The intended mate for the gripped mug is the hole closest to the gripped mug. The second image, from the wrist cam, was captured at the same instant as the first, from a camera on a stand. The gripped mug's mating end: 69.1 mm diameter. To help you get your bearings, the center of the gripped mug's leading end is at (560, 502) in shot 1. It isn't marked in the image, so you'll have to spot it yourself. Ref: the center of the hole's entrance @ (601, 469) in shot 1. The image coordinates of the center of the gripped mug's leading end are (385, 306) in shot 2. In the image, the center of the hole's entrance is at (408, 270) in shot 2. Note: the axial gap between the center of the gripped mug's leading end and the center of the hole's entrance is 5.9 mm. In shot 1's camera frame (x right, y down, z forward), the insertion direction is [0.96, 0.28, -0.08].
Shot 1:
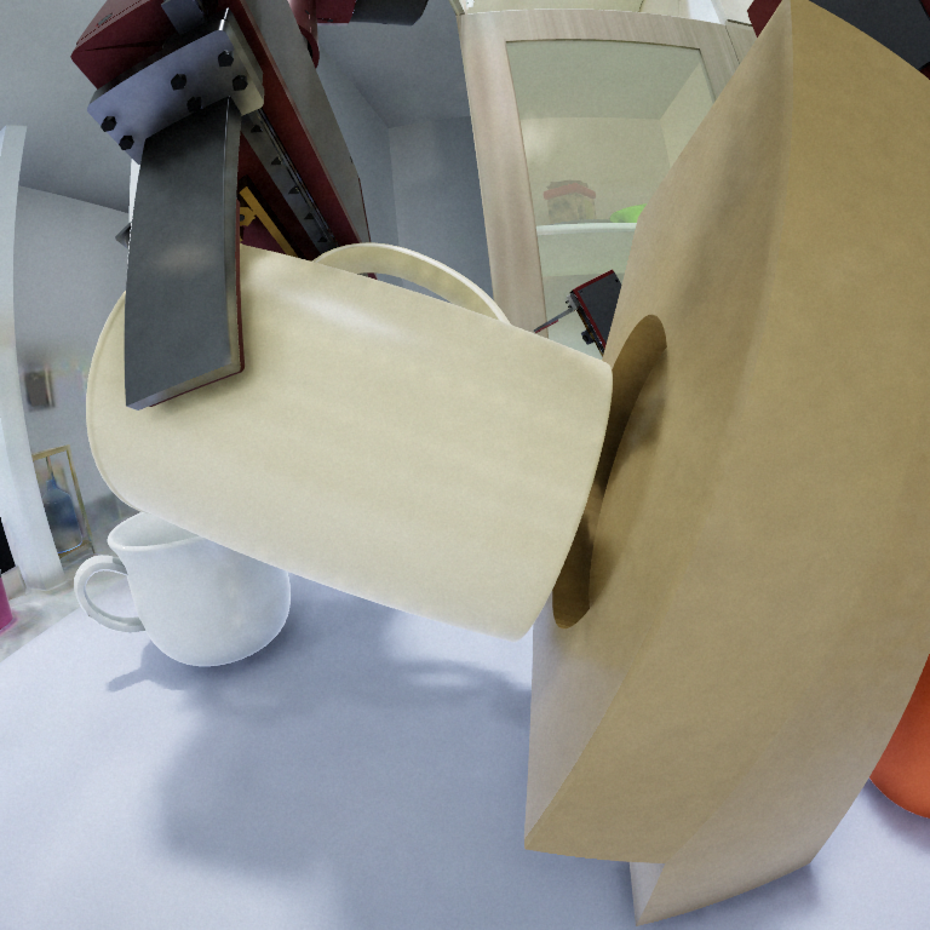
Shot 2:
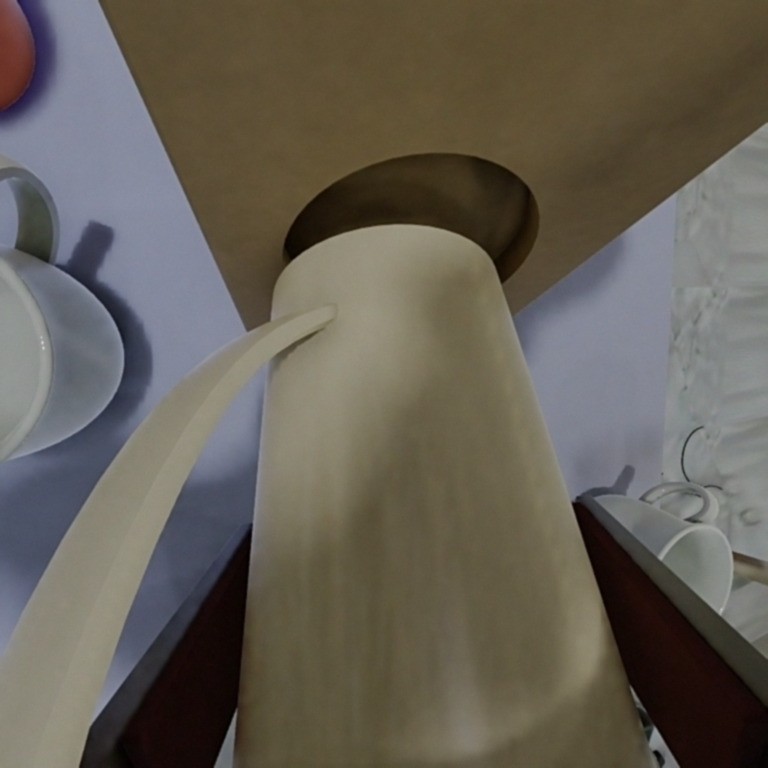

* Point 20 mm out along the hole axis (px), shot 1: (515, 444)
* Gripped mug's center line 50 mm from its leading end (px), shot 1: (364, 436)
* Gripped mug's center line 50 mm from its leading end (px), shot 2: (403, 467)
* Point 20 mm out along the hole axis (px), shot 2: (417, 332)
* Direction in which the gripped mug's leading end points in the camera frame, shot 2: [-0.10, -0.95, 0.29]
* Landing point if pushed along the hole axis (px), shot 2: (383, 290)
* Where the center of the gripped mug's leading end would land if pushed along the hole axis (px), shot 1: (584, 509)
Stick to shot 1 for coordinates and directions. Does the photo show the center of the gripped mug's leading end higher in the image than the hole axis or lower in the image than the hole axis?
Lower
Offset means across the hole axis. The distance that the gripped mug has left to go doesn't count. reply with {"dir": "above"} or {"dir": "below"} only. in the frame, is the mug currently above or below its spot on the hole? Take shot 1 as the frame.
{"dir": "below"}
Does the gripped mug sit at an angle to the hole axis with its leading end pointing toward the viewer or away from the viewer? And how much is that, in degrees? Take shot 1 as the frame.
Toward, 1°
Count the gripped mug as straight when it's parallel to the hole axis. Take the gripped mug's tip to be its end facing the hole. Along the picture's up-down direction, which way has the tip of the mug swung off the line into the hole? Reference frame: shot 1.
Downward
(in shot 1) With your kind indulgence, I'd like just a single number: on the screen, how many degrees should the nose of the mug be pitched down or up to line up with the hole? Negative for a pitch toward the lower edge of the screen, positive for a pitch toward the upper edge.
+2°
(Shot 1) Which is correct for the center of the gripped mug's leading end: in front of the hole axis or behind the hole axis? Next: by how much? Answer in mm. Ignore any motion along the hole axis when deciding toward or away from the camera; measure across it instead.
Behind, 7 mm
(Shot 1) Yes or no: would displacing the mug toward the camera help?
Yes
